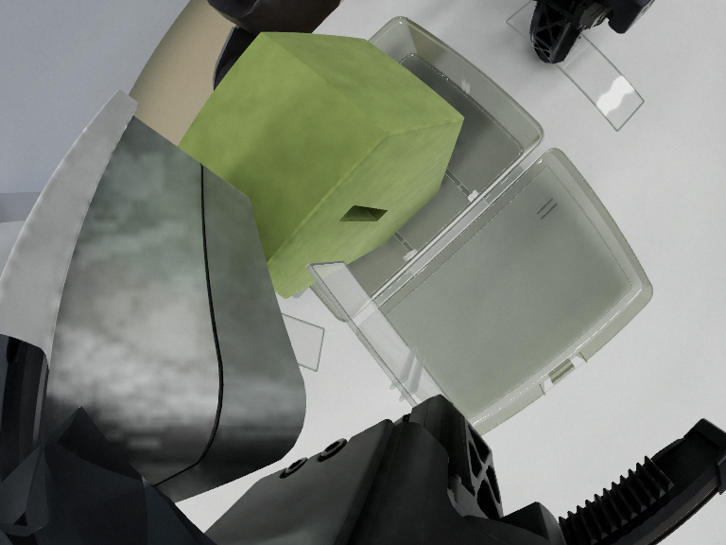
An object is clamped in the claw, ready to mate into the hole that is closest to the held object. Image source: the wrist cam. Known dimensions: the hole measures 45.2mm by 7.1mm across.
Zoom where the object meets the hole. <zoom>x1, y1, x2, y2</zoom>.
<zoom>180, 120, 510, 450</zoom>
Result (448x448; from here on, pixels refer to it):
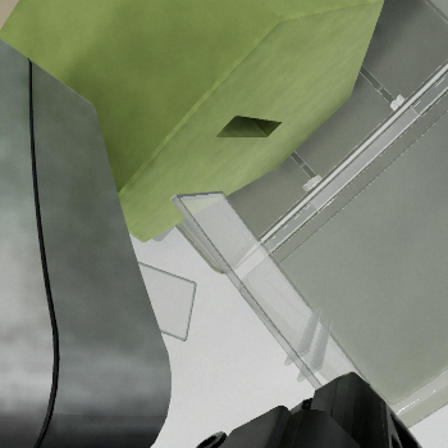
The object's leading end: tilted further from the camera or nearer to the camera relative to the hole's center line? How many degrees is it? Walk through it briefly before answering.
Leading end at [200, 194]
50 mm back along its center line: [302, 328]
If it were straight, that would be at [312, 320]
The difference has a component of 0.3 px nearer to the camera
At about 0.74 px/mm, that's 0.3 / 0.74 = 0.4 mm
Its tail end leans asin(0.4 / 50) = 0° that way
=> 0°
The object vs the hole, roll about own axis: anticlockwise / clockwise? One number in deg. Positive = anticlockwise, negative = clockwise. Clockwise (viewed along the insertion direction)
-6
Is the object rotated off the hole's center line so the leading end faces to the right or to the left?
right
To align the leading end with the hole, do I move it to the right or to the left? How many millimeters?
right, 24.3 mm
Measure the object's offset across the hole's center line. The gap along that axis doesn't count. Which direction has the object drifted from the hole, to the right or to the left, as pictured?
It has drifted to the left.
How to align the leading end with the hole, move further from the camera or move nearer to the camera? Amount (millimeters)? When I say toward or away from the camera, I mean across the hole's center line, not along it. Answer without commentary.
nearer, 9.1 mm
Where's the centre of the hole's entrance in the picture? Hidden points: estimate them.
[254, 128]
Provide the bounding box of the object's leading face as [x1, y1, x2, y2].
[169, 190, 223, 199]
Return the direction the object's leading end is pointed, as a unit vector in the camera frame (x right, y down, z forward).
[-0.60, -0.79, 0.11]
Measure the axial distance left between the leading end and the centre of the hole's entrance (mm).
1.8 mm
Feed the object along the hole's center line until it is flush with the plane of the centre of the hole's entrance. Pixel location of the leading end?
[196, 189]
